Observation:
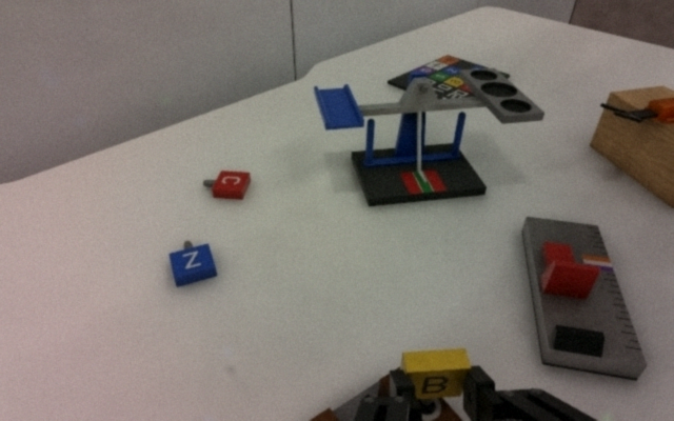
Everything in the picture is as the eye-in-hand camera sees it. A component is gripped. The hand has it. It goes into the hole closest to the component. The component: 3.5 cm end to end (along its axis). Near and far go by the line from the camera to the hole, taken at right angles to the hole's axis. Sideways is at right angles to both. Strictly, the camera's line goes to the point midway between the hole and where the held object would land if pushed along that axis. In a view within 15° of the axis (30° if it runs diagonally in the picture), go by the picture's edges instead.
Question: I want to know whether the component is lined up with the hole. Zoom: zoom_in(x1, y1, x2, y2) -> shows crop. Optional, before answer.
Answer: zoom_in(370, 311, 480, 421)
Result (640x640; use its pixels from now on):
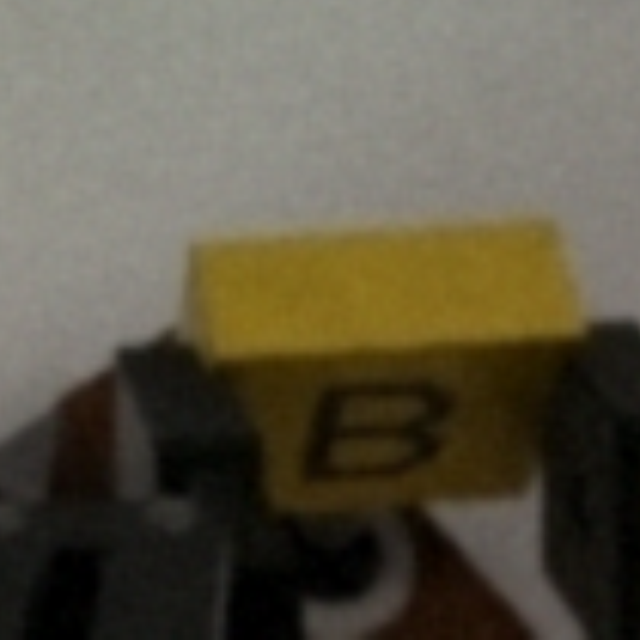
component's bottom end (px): [326, 520]
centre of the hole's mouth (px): [323, 551]
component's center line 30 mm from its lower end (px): [377, 323]
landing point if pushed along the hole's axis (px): [324, 529]
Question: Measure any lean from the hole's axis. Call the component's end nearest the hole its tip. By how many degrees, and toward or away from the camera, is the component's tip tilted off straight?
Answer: 4 degrees, away from the camera.
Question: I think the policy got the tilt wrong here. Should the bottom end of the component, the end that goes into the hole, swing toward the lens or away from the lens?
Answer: toward
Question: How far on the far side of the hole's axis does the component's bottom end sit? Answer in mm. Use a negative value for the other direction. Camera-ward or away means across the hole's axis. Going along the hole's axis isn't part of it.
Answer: 1.8
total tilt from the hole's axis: 4°
